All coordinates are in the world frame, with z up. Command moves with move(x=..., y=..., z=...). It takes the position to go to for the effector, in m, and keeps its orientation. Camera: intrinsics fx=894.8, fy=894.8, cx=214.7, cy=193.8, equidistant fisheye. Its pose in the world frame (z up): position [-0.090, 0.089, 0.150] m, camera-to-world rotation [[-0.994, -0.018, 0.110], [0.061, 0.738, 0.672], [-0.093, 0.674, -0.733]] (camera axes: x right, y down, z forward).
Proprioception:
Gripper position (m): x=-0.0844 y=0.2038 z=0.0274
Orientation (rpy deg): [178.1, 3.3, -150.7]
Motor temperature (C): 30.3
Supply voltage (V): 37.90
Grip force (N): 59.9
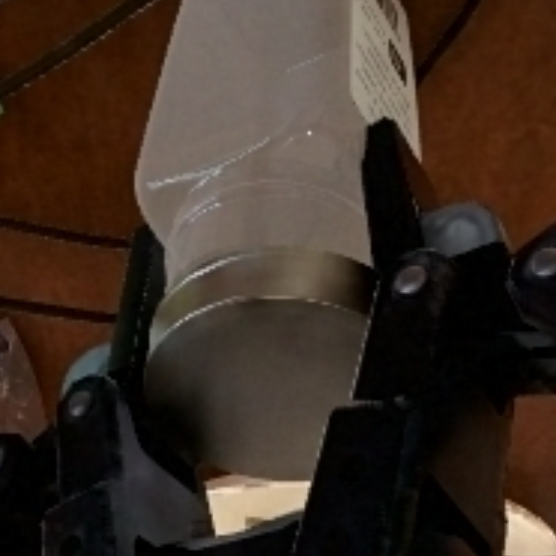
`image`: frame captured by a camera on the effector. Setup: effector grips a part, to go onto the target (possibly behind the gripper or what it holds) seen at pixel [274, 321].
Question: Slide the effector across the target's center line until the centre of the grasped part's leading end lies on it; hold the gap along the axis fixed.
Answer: move(x=-0.0820, y=0.2009, z=0.0274)
